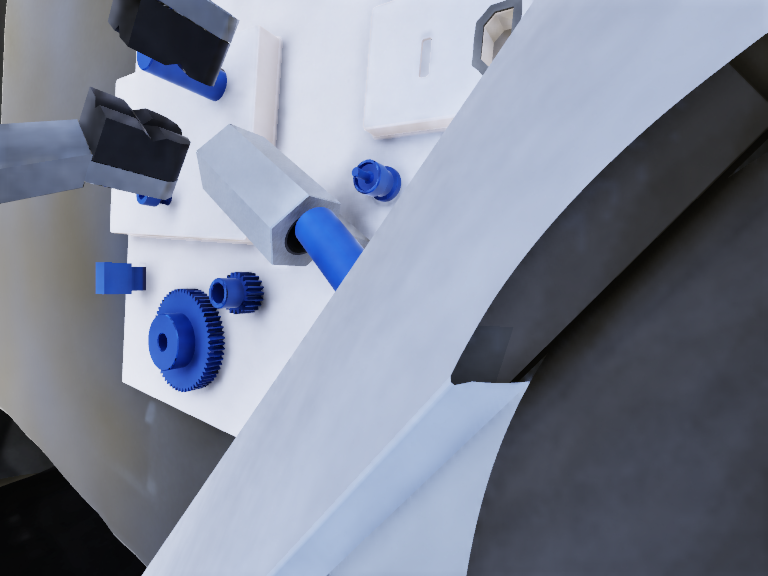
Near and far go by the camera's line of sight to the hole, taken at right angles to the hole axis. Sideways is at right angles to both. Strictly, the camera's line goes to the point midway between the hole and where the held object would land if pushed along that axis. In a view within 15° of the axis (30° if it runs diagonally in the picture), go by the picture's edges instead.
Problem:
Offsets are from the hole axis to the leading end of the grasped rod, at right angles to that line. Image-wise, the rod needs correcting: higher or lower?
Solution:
Lower
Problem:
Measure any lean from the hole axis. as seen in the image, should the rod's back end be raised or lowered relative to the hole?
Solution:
it should be raised.
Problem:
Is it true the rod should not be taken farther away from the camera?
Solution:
No
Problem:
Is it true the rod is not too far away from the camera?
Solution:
Yes
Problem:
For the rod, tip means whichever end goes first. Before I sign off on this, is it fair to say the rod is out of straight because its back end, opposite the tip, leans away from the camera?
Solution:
No
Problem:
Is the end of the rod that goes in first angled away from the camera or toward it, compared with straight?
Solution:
away
